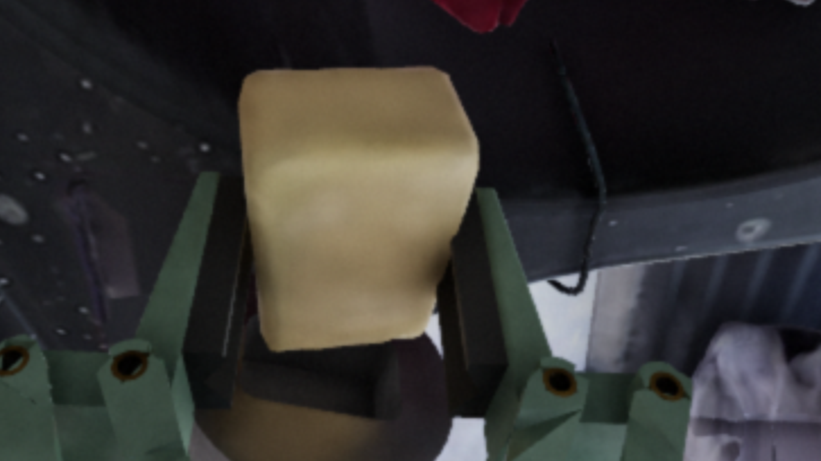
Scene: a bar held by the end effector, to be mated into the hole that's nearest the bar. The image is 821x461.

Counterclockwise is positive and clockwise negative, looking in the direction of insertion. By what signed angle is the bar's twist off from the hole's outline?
+11°
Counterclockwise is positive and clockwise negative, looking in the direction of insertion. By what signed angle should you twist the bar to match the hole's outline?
-11°
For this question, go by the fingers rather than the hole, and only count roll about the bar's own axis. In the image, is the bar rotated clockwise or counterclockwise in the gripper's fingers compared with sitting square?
counterclockwise
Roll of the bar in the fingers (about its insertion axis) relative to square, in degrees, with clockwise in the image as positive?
-10°
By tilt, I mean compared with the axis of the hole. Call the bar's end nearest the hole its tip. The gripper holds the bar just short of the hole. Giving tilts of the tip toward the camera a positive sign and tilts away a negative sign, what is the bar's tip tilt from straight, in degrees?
-14°
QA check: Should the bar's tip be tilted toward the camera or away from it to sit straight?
The tip should be tilted 14° toward the camera.
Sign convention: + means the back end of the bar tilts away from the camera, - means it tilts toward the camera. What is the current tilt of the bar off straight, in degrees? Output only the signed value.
-14
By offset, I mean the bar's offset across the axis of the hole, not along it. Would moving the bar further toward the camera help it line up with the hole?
Yes
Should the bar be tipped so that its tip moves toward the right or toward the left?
Its tip should move toward the left.
